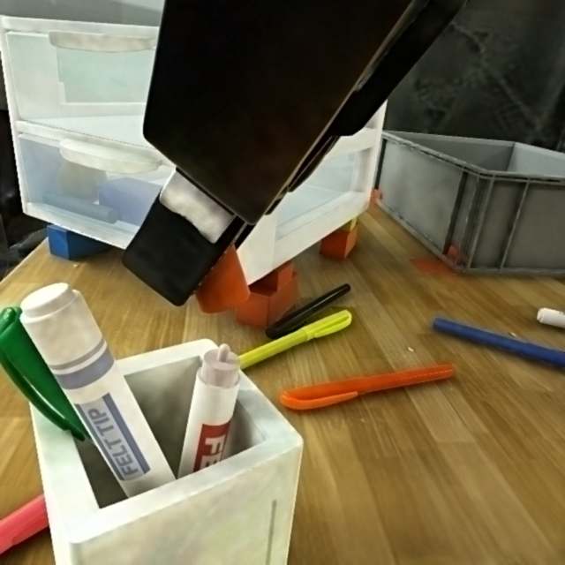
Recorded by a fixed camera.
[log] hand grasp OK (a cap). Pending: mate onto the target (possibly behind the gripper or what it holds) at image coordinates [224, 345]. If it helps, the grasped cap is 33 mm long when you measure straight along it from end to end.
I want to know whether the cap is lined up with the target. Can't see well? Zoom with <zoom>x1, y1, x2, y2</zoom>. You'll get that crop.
<zoom>160, 260, 280, 380</zoom>
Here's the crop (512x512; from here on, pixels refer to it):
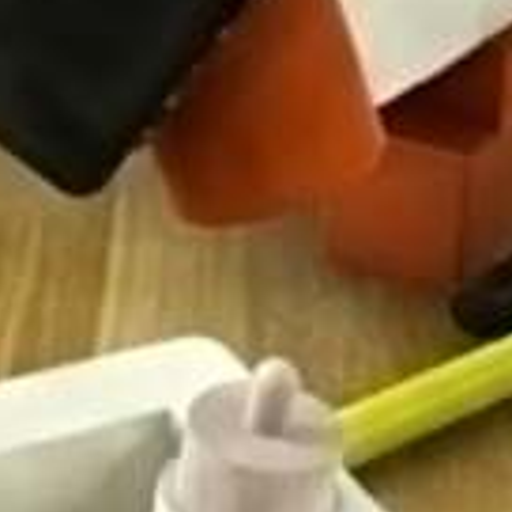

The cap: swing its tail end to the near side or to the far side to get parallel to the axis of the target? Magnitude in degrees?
near side, 5.8 degrees

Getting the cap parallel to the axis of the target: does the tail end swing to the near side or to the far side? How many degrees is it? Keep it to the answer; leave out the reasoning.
near side, 5.8 degrees

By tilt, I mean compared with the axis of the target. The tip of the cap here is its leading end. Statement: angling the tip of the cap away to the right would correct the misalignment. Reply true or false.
false

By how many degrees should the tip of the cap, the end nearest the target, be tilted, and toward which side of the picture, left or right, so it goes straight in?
20.2° to the left
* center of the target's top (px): (275, 364)
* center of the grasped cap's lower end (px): (279, 175)
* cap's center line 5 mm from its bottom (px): (257, 111)
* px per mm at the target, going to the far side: 7.3
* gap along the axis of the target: 15.8 mm
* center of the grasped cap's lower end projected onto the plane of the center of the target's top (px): (271, 366)
